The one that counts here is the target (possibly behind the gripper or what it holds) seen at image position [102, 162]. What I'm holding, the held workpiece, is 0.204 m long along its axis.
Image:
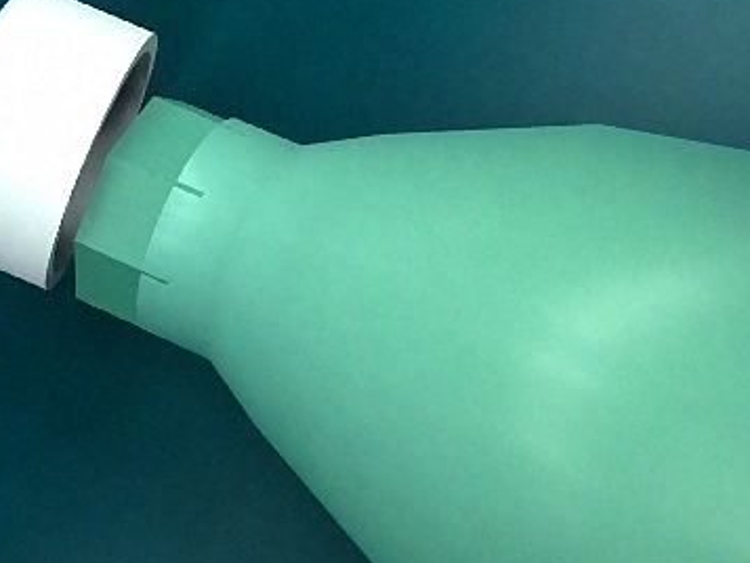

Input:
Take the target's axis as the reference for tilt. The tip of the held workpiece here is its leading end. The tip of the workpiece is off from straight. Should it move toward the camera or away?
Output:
toward
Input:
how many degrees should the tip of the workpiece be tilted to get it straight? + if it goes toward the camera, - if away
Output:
+13°
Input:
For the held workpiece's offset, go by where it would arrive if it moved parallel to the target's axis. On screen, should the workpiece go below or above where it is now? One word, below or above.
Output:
above
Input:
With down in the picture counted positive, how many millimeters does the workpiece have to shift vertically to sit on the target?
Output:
-2.4 mm
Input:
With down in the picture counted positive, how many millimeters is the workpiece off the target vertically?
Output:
2.4 mm
